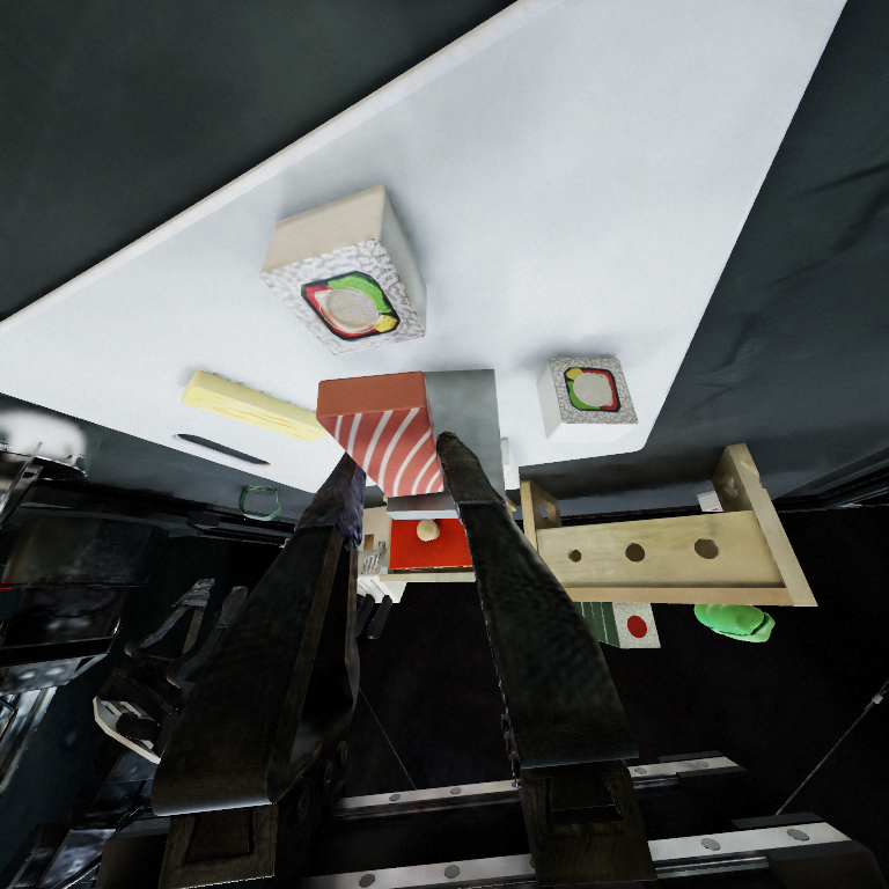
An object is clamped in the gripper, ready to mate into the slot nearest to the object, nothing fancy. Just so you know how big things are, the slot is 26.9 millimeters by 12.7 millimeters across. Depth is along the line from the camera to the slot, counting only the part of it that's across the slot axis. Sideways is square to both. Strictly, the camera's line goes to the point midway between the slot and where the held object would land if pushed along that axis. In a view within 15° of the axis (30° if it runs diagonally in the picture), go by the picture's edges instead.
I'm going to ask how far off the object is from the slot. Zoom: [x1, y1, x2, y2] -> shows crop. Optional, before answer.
[330, 380, 490, 540]
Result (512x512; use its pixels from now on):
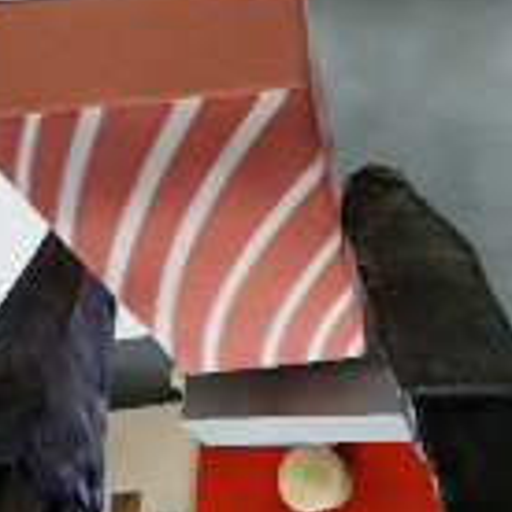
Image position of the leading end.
[274, 329]
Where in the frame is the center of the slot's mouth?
[341, 326]
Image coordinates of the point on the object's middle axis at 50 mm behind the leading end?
[203, 184]
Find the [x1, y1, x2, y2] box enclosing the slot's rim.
[245, 281, 438, 372]
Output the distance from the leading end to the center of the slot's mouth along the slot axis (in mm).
2.1 mm
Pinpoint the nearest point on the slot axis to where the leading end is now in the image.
[340, 321]
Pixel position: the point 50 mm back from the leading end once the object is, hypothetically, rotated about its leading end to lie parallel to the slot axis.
[198, 181]
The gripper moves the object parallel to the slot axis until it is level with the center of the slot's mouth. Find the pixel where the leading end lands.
[276, 333]
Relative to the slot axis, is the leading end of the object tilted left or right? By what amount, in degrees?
0 degrees
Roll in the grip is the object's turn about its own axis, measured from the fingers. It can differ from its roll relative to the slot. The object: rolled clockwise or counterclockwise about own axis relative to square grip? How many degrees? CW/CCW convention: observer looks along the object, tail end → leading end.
0 degrees
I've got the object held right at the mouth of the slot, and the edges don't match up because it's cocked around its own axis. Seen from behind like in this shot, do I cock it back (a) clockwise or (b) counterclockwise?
a
